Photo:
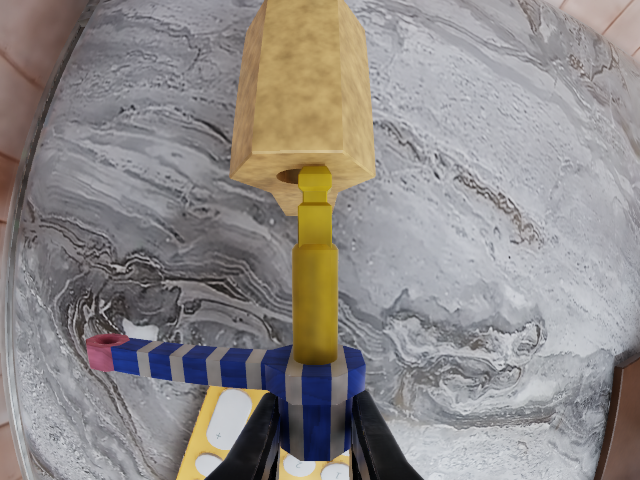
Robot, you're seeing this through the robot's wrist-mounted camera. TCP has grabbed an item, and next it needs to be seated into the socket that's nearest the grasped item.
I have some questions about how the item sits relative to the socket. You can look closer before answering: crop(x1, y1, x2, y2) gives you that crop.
crop(230, 90, 470, 330)
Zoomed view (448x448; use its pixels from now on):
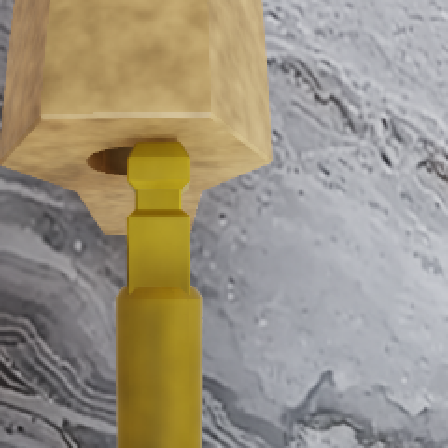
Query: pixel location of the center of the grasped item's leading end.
(158, 145)
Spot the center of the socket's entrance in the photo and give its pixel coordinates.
(133, 162)
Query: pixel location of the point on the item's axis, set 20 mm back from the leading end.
(158, 288)
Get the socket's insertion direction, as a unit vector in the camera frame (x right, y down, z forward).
[0.00, -0.99, 0.12]
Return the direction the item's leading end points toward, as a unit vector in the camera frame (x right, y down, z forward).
[0.00, -1.00, 0.00]
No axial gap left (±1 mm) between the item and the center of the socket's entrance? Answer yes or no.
Yes
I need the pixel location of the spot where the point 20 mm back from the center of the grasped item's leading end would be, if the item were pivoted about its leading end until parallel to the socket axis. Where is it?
(158, 287)
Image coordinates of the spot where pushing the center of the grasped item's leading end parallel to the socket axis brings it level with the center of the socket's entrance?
(158, 140)
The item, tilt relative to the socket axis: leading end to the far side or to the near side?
Near side
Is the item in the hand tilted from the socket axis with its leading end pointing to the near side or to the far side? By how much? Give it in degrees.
7 degrees to the near side
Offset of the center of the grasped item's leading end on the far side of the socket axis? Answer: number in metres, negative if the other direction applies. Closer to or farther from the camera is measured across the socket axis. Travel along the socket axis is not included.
-0.0103
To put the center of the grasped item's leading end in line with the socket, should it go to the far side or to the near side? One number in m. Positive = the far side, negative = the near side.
0.0103
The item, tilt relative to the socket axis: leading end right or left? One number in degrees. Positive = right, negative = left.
0
